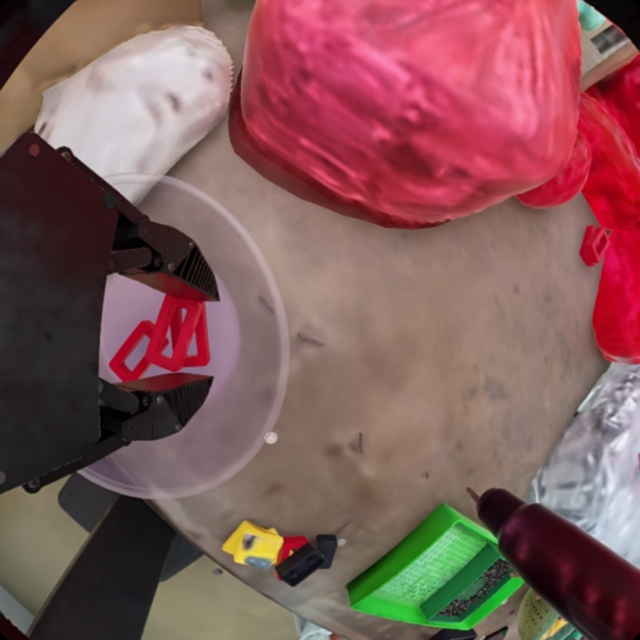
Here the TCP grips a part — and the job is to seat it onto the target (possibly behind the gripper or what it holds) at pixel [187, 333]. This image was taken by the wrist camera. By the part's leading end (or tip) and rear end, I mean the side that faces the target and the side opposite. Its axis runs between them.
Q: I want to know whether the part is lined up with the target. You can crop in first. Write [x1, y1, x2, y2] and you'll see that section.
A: [110, 260, 240, 390]
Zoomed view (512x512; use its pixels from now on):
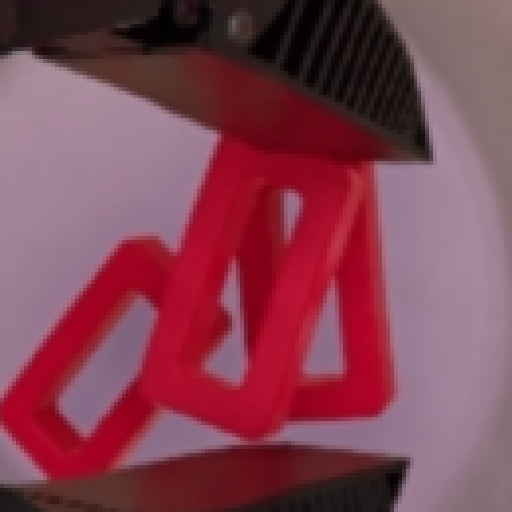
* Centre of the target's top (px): [303, 287]
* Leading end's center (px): [258, 285]
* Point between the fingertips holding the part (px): [354, 306]
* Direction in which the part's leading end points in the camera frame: [-0.17, 0.08, 0.98]
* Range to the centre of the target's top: 20.8 cm
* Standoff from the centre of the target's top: 3.6 mm
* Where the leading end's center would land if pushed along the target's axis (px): [265, 283]
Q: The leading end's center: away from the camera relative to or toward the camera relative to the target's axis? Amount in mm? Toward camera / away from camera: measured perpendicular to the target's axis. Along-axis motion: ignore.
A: Away, 6.3 mm
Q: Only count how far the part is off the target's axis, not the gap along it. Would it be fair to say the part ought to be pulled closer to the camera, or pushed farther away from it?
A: pulled
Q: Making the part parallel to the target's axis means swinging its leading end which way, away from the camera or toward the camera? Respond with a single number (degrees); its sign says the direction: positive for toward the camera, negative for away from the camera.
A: 4
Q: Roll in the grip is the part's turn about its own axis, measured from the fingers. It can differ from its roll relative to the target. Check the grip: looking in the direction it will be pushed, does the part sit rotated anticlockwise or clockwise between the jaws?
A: It sits rotated clockwise between the jaws.
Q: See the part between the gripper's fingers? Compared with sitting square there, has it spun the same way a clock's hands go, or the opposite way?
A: It has spun the same way as a clock's hands, by 15°.
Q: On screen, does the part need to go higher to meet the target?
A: No
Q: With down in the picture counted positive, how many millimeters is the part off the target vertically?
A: -2.8 mm
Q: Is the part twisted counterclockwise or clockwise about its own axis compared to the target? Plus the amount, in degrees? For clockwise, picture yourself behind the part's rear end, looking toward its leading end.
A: Clockwise, 24°
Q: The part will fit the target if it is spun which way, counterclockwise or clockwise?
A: counterclockwise
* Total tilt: 8°
